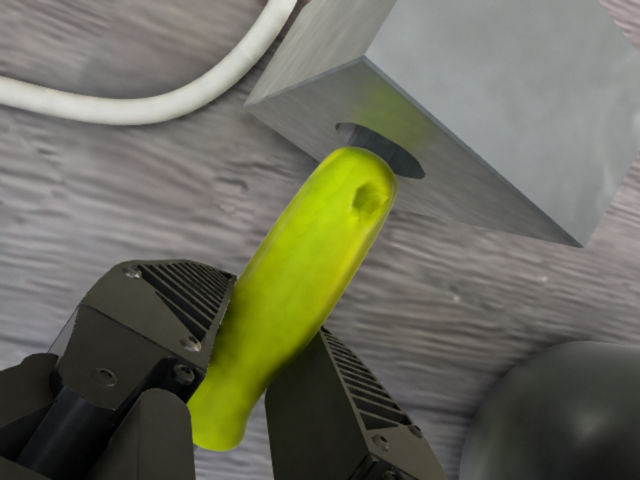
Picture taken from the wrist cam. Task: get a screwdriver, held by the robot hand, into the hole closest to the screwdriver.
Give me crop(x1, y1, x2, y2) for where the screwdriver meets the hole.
crop(120, 100, 500, 480)
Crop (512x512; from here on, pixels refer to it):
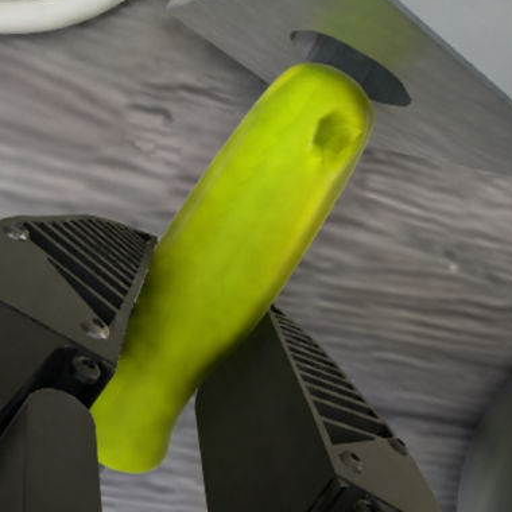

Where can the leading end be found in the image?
(344, 76)

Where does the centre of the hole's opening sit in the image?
(349, 69)

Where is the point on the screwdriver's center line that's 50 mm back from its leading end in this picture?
(209, 281)

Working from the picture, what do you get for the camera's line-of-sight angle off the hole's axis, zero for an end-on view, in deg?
74°

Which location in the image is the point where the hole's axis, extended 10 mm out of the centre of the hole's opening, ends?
(323, 113)

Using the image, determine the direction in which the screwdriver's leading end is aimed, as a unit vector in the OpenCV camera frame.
[0.55, -0.84, -0.05]

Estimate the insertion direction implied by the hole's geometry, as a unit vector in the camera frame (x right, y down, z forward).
[0.51, -0.86, 0.05]

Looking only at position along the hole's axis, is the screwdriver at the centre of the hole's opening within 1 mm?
yes

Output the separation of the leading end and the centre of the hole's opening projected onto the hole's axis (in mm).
0.6 mm

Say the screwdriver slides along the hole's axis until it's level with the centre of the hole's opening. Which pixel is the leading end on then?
(345, 74)

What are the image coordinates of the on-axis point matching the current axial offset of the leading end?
(348, 72)

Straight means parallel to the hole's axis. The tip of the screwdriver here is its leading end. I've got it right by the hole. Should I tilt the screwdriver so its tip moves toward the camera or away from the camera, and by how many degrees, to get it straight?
Tip away from the camera, 5°

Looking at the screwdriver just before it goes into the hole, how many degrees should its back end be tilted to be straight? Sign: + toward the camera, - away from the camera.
+5°

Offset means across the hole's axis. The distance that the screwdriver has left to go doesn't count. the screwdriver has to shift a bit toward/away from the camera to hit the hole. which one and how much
toward, 4.4 mm

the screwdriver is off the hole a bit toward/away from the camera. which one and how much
away, 4.4 mm

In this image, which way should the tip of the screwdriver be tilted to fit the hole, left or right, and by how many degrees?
Left, 3 degrees
